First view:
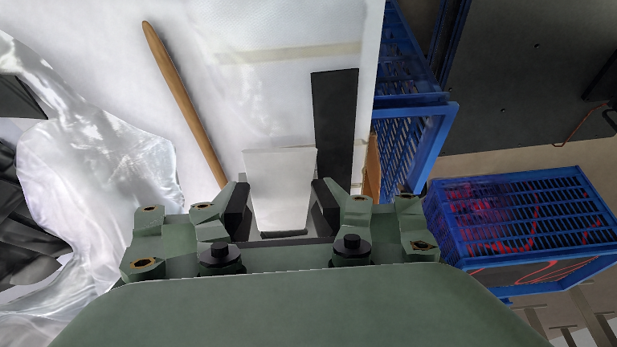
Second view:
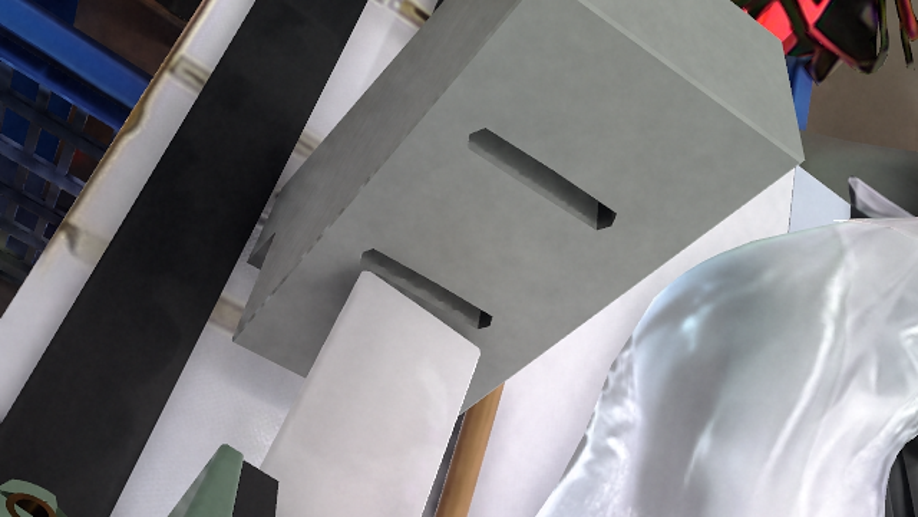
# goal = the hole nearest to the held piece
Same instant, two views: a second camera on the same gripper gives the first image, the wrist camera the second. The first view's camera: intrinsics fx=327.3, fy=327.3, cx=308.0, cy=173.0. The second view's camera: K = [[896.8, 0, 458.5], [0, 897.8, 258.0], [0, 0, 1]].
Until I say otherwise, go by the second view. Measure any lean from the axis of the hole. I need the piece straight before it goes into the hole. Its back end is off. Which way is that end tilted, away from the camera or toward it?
Away from the camera.
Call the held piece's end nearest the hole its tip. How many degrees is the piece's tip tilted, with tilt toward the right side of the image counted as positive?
9°
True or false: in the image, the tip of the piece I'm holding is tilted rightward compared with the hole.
True
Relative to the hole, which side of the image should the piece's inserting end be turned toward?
Left
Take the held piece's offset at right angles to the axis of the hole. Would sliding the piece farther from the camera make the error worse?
Yes
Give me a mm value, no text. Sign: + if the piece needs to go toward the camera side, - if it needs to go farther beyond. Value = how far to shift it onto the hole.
2.7
